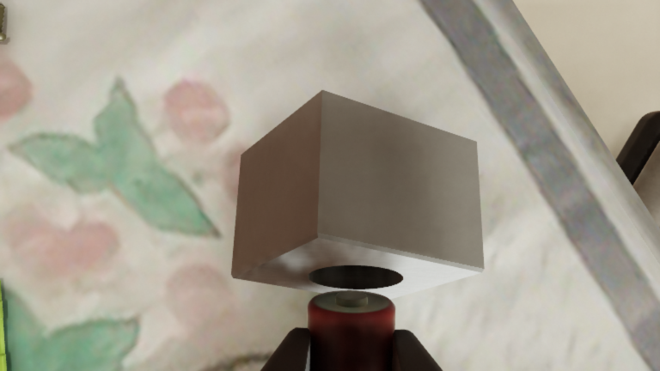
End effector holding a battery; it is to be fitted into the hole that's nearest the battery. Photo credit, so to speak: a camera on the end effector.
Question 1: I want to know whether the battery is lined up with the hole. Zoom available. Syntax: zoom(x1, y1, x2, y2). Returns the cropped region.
zoom(280, 190, 450, 360)
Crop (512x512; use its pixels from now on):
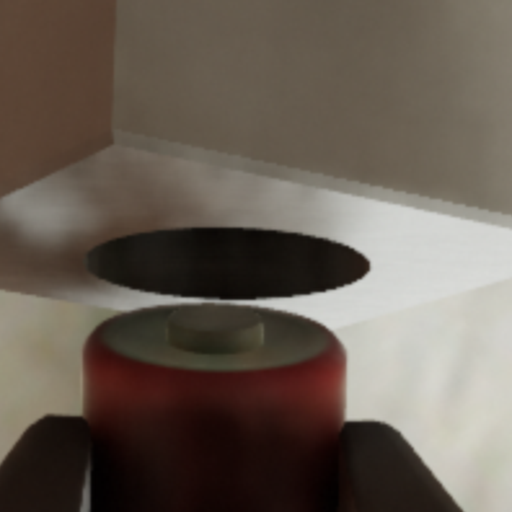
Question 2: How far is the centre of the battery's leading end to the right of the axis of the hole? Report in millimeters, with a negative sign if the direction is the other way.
-0.6
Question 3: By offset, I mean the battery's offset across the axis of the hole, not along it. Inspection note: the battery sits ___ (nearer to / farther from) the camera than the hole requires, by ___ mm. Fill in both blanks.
Nearer to, 1.5 mm
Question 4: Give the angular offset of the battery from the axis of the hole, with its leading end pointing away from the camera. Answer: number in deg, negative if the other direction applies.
-29.2
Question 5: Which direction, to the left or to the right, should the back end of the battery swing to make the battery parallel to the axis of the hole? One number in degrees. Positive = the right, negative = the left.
0.4
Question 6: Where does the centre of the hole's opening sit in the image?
(226, 265)
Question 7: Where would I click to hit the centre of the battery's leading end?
(215, 314)
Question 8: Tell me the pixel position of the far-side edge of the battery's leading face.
(216, 280)
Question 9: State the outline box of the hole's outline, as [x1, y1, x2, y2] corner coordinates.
[84, 227, 370, 299]
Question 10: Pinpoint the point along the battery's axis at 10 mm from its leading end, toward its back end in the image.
(211, 496)
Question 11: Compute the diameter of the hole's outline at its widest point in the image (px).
286 px
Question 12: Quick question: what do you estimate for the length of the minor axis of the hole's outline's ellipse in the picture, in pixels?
72 px
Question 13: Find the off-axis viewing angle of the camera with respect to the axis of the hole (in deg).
75.6 degrees
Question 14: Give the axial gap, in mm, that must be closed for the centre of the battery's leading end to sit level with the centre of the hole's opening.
3.0 mm
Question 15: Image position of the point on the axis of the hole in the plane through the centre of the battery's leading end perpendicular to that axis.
(225, 320)
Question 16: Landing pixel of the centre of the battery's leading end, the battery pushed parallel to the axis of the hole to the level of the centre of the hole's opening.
(216, 258)
